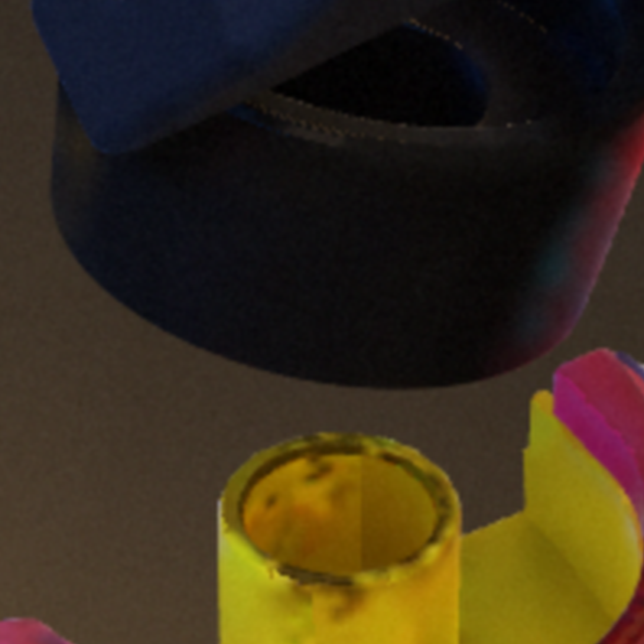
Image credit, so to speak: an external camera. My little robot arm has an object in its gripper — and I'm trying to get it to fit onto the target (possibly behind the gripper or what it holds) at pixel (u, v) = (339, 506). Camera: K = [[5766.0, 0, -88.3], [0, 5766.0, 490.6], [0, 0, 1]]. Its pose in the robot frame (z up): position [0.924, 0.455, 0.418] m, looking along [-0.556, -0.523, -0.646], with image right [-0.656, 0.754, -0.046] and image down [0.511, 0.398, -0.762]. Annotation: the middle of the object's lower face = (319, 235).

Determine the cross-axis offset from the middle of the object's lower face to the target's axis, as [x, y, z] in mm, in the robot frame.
[1.2, 3.0, 0.0]
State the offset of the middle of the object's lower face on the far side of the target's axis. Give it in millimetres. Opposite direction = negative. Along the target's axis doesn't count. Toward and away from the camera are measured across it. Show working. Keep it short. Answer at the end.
Bottom at (319, 235), target at (339, 506)
Gap along the axis ≈ 26.2 mm
Pushed straight on, it lands at (319, 484)
Its miss has a component of 22.1 px farther from the camera
Scale that way ≈ 7.79 px/mm
Offset = 22.1 / 7.79 = 2.8 mm
Final answer: 2.8
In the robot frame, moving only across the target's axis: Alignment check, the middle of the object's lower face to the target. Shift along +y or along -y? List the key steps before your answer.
Move right ≈ 1.7 mm, along [-0.61, 0.79, 0.00]
Move farther from the camera ≈ -2.8 mm, along [-0.79, -0.61, 0.00]
y: 1.7 × 0.79 + -2.8 × -0.61 = 3.1 mm
Final answer: +y
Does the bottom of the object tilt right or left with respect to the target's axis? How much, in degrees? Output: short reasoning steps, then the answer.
Bottom at (319, 235)
10 mm back along its center line: (343, 130)
If it were straight, that would be at (319, 136)
The difference has a component of 24.8 px right
At about 12.63 px/mm, that's 24.8 / 12.63 = 2.0 mm
Its rear end leans asin(2.0 / 10) = 12° that way, so its bottom points left
Final answer: Left, 12°
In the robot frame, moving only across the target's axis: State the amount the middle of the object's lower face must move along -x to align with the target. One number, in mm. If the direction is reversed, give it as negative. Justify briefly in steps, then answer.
Move right ≈ 1.7 mm, along [-0.61, 0.79, 0.00]
Move farther from the camera ≈ -2.8 mm, along [-0.79, -0.61, 0.00]
x: 1.7 × -0.61 + -2.8 × -0.79 = 1.2 mm
Final answer: -1.2
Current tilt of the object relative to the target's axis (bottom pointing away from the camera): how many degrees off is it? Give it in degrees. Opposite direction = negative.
-6
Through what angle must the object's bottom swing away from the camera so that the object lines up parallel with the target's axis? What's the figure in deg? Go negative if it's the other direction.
6
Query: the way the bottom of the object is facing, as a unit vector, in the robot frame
[0.20, -0.09, -0.97]
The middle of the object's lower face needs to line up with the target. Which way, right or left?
Right
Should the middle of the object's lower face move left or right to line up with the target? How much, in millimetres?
Right, 1.7 mm
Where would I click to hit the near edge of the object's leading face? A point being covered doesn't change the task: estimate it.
(324, 387)
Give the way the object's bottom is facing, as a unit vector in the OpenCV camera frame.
[-0.16, 0.81, 0.56]
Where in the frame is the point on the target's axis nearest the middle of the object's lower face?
(339, 257)
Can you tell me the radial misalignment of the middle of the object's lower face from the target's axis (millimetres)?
3.3 mm
